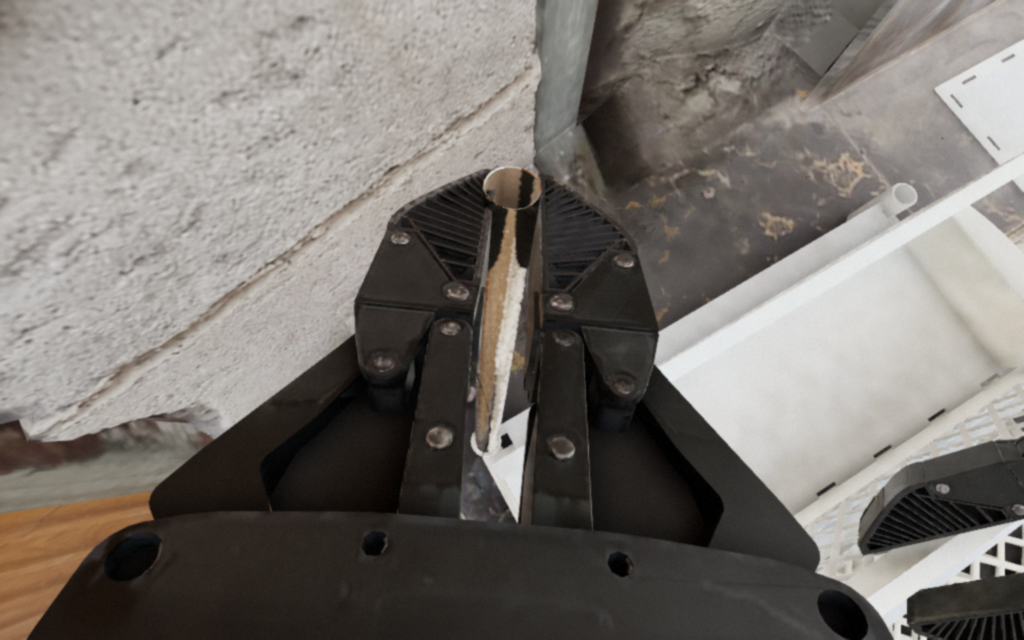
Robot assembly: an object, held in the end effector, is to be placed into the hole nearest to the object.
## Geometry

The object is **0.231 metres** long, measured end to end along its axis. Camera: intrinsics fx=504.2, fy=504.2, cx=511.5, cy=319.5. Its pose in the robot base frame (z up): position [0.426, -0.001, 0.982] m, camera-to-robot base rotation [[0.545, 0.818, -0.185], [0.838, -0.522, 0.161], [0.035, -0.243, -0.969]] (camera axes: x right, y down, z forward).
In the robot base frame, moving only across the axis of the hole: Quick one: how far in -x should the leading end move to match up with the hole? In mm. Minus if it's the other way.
-0.3
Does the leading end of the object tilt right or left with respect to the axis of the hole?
Left
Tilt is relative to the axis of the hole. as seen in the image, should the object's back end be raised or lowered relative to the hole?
it should be lowered.
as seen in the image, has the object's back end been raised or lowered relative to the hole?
it's been raised.
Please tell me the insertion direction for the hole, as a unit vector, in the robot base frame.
[0.00, 0.00, -1.00]
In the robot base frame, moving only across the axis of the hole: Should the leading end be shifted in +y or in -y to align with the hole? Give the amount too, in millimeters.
0.3 mm -y
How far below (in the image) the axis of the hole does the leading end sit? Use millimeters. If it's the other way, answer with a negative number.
-0.4
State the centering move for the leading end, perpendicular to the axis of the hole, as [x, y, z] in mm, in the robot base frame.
[0.3, -0.3, 0.0]
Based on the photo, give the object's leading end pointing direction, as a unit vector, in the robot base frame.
[0.20, -0.18, -0.96]
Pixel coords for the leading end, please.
(486, 440)
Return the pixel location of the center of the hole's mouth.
(486, 441)
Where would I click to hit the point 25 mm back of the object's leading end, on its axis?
(487, 428)
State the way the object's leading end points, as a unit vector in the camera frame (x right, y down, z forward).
[-0.07, 0.50, 0.87]
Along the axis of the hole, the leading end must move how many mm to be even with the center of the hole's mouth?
Unclear when looking along the axis: about 0 to 20 mm. A look from the side would settle it.
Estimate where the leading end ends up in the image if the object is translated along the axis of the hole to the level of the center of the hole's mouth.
(486, 440)
